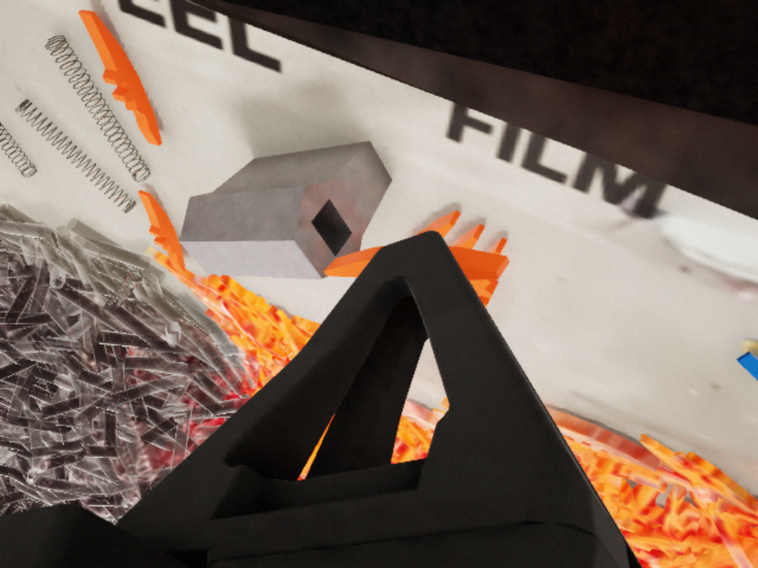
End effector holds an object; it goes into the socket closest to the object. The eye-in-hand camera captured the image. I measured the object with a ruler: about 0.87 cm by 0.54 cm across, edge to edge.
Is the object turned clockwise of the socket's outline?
Yes.
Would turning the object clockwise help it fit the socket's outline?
No.
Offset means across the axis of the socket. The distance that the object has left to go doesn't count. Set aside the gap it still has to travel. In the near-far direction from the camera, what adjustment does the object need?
Move it farther from the camera.
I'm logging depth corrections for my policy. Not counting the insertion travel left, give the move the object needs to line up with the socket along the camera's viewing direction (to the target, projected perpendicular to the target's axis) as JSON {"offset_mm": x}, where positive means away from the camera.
{"offset_mm": 6.2}
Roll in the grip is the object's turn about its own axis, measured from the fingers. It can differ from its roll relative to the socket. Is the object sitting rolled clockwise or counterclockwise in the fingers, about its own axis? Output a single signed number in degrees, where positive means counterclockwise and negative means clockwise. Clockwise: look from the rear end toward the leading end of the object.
-12
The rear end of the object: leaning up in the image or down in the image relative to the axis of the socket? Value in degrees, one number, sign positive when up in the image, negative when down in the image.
0
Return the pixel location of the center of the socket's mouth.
(332, 227)
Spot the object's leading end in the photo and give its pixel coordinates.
(331, 266)
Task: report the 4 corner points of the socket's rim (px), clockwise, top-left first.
(329, 198), (352, 233), (335, 256), (311, 222)
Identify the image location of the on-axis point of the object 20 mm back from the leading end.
(393, 267)
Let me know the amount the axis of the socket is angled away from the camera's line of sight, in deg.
45 degrees
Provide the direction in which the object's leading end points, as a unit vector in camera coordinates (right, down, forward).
[-0.76, -0.03, 0.65]
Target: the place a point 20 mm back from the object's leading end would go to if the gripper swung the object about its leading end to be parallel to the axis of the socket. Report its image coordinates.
(393, 268)
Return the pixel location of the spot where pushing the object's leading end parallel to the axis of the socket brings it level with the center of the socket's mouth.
(315, 266)
